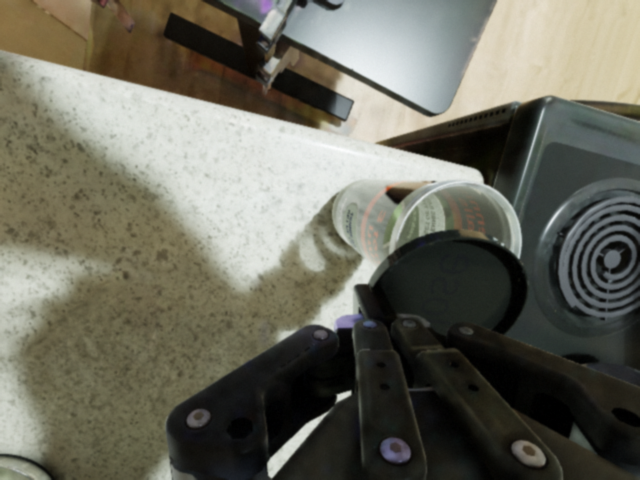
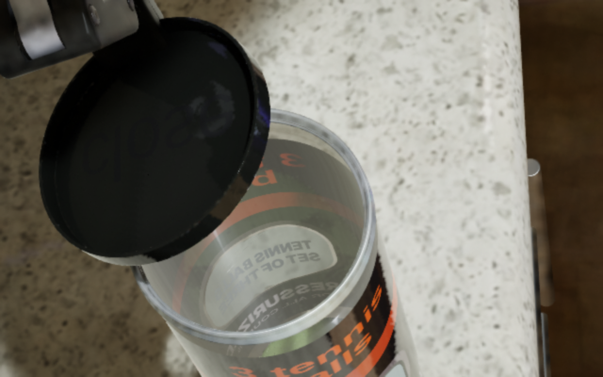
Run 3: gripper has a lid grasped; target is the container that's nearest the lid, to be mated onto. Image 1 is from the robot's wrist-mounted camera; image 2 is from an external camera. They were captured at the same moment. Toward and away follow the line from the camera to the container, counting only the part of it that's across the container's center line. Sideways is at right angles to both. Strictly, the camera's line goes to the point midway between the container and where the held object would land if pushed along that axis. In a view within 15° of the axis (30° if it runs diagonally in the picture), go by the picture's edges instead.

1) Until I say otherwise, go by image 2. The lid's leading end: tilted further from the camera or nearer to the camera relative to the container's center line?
Nearer

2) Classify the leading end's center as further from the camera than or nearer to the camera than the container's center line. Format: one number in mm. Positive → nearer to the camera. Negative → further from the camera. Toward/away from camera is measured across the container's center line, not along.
-24.0

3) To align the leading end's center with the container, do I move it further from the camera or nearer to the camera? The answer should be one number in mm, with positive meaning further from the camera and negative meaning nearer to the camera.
-24.0

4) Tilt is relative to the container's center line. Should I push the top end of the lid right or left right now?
Right

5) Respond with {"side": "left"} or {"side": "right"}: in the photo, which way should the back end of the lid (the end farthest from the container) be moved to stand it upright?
{"side": "right"}

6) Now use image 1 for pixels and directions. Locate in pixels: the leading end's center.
[440, 297]

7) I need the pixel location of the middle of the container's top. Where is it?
[459, 250]

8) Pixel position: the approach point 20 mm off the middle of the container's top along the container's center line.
[480, 259]

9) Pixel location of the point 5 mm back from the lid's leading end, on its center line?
[444, 303]

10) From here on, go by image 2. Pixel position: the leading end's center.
[159, 145]

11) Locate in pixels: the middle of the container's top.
[246, 217]

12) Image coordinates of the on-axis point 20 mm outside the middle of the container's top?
[233, 190]

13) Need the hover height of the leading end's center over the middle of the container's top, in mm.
20.9 mm

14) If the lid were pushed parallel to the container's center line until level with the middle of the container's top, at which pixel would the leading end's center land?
[175, 174]

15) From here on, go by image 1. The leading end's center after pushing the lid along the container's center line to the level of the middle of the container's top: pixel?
[422, 284]
